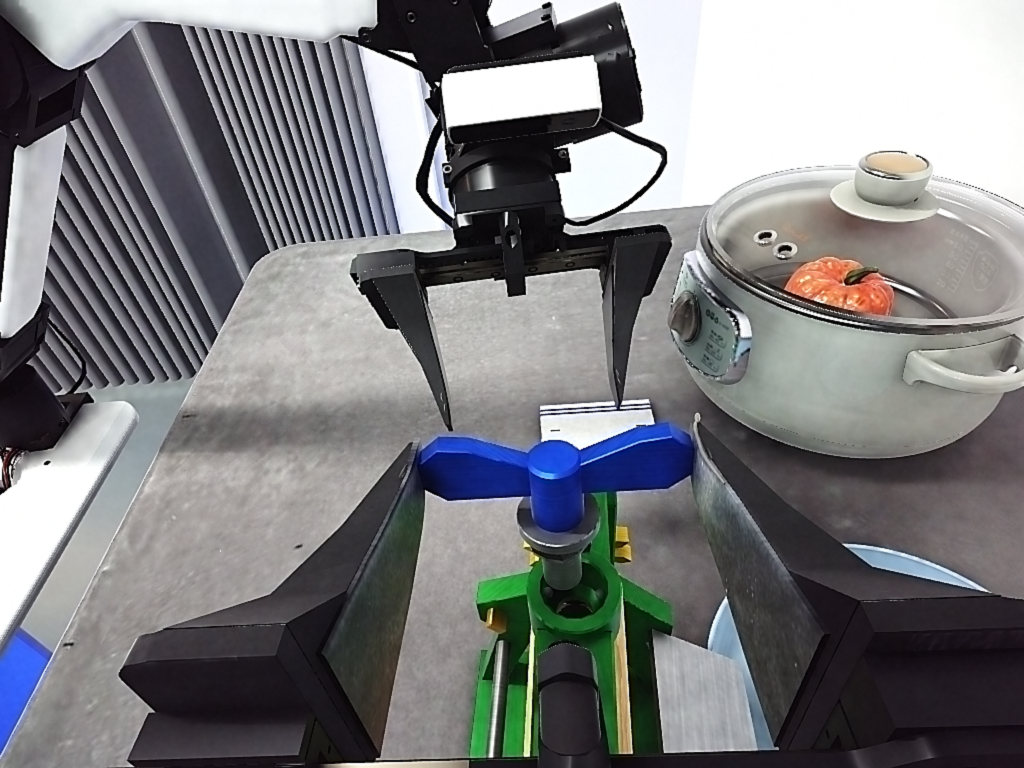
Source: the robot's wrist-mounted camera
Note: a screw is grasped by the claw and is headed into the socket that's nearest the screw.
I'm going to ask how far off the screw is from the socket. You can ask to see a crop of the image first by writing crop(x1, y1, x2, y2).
crop(480, 470, 650, 640)
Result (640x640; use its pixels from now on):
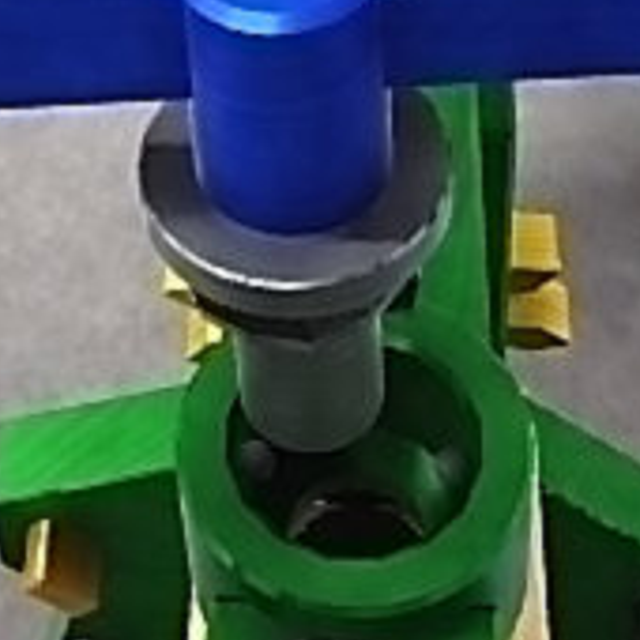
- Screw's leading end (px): (312, 401)
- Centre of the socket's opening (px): (352, 439)
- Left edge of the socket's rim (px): (231, 440)
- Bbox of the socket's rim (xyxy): [233, 334, 473, 553]
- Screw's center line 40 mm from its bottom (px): (286, 69)
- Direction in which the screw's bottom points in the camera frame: [0.10, 0.80, 0.59]
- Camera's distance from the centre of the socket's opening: 20.1 cm
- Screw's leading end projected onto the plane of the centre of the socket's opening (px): (312, 409)
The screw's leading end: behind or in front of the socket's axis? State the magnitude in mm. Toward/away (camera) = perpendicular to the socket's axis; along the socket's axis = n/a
Behind, 3 mm
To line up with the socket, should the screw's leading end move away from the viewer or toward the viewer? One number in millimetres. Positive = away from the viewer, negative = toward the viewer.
-3
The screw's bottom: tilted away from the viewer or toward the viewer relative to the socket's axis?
Toward
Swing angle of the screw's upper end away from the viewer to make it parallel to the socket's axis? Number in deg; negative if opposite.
-5
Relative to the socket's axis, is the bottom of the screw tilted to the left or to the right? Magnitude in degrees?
Right, 1°
